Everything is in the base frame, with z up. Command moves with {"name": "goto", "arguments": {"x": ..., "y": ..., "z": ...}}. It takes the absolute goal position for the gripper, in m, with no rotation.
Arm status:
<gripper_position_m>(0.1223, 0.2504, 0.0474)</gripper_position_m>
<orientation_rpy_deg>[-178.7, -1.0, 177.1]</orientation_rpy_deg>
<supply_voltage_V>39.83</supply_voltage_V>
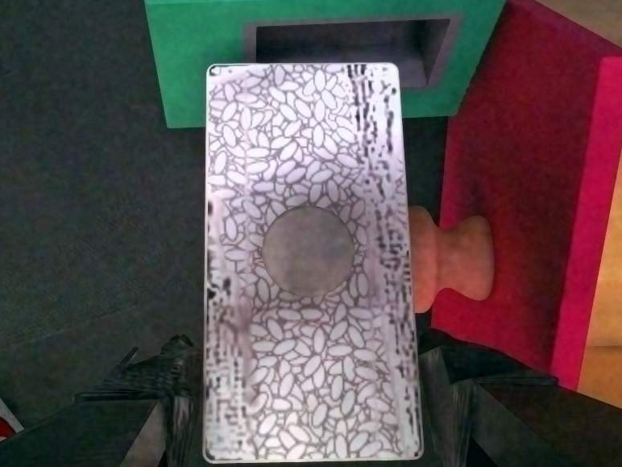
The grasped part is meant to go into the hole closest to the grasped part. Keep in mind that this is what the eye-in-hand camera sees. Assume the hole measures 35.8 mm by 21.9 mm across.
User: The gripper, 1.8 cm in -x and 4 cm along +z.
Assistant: {"name": "goto", "arguments": {"x": 0.1043, "y": 0.2504, "z": 0.0874}}
